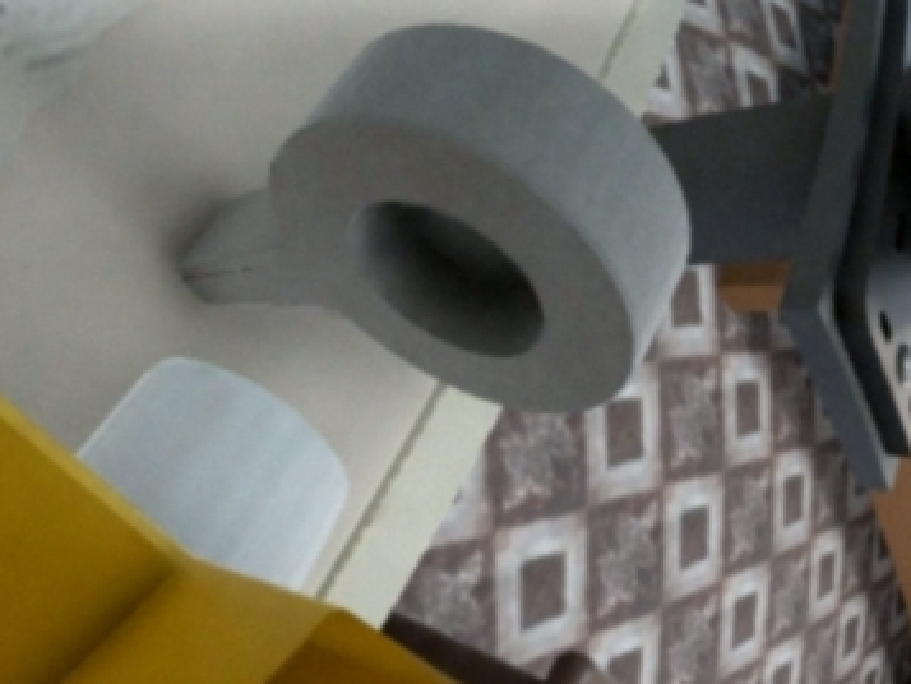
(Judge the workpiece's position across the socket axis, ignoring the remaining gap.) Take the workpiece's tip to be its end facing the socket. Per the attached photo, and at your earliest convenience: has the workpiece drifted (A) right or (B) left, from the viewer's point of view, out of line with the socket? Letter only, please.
B

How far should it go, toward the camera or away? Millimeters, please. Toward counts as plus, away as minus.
-4.1 mm

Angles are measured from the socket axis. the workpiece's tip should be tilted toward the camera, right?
yes
